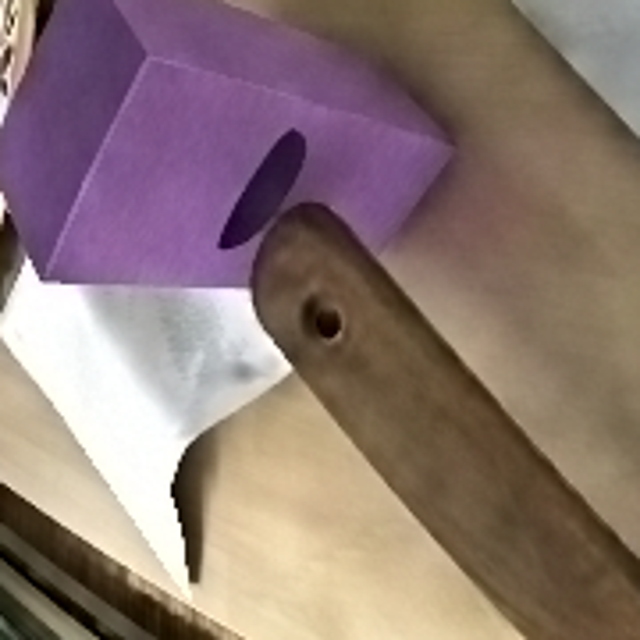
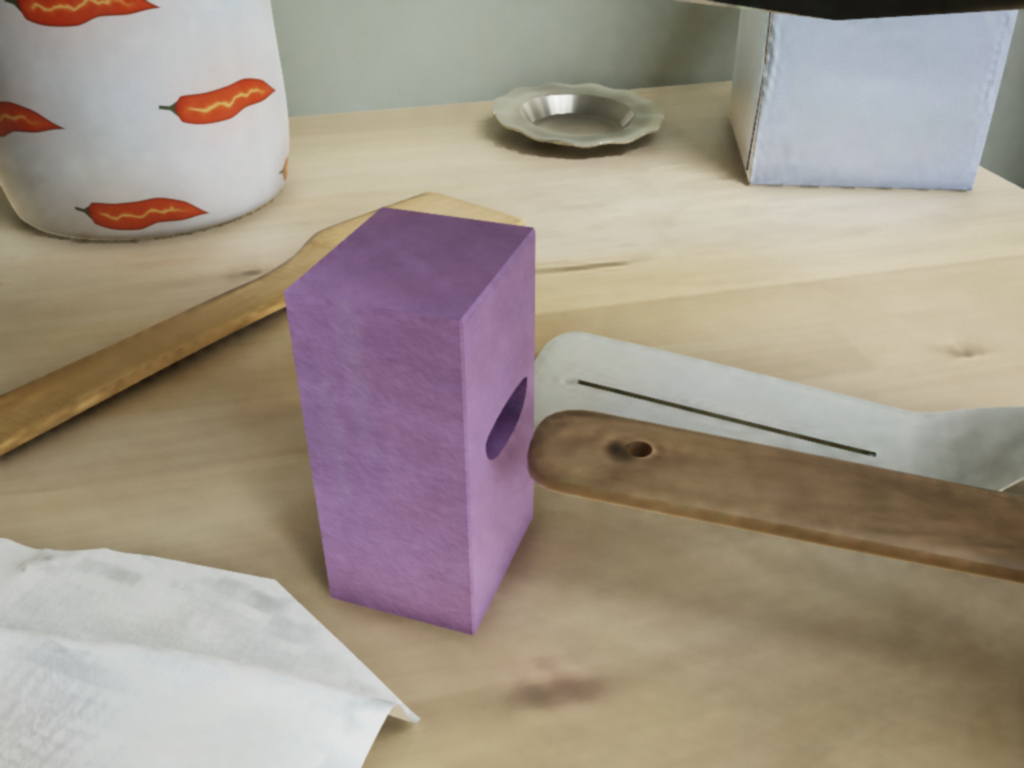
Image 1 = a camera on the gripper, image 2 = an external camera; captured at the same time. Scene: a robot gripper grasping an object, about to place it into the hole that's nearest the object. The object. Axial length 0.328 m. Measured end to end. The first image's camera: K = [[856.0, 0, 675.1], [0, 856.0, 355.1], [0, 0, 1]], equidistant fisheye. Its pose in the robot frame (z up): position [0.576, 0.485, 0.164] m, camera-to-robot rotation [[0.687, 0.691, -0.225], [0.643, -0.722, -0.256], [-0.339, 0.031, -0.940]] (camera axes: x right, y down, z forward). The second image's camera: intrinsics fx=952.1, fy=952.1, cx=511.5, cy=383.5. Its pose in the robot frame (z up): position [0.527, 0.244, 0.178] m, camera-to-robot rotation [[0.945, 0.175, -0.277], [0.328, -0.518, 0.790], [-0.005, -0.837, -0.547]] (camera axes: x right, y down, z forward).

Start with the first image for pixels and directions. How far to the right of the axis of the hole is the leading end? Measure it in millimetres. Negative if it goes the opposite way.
-3.1
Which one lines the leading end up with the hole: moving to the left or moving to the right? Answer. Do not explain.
right
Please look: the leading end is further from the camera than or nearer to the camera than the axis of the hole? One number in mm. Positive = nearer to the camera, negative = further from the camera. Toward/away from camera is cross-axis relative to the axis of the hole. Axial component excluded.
-4.2
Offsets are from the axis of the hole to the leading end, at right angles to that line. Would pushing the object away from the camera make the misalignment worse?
Yes
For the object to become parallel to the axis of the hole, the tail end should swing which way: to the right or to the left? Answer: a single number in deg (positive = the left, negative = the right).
1
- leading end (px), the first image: (281, 239)
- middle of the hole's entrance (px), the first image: (265, 192)
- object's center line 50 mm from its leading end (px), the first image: (430, 424)
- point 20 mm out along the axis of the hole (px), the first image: (316, 258)
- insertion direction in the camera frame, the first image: [-0.69, -0.69, 0.23]
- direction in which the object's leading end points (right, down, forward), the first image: [-0.69, -0.68, 0.22]
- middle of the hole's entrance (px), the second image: (507, 421)
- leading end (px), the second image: (534, 446)
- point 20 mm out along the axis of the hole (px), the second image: (588, 437)
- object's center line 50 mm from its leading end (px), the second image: (752, 490)
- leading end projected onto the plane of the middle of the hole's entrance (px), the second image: (500, 439)
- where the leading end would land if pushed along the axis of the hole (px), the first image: (261, 212)
